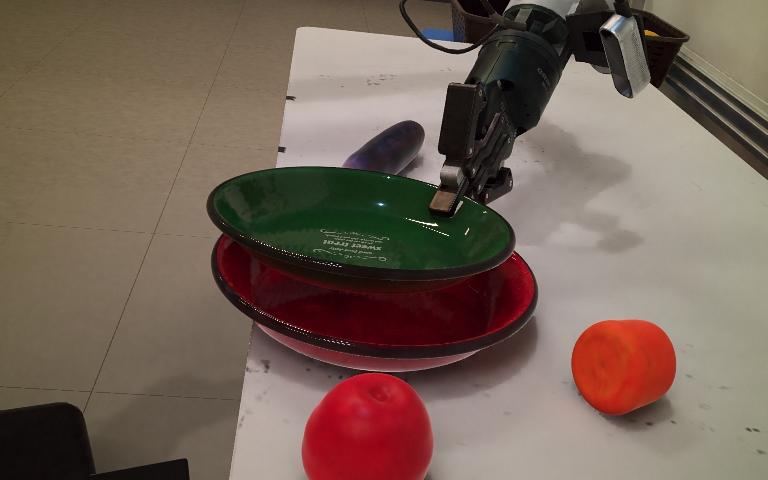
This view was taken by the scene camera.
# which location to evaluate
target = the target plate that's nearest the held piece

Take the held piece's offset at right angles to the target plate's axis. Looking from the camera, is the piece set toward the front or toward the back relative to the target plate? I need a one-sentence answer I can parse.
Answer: It is set toward the front.
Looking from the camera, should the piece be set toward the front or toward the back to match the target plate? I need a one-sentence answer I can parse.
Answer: It should be set toward the back.
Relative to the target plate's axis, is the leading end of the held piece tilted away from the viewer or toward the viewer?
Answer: Toward
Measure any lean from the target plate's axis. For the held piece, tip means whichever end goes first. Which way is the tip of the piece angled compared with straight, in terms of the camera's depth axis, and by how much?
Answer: Toward the camera, 5°
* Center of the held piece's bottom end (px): (358, 250)
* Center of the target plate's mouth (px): (377, 261)
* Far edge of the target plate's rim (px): (382, 202)
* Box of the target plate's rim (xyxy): [223, 200, 528, 344]
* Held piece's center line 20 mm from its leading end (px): (361, 225)
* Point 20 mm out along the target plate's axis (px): (380, 238)
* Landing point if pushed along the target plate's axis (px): (357, 262)
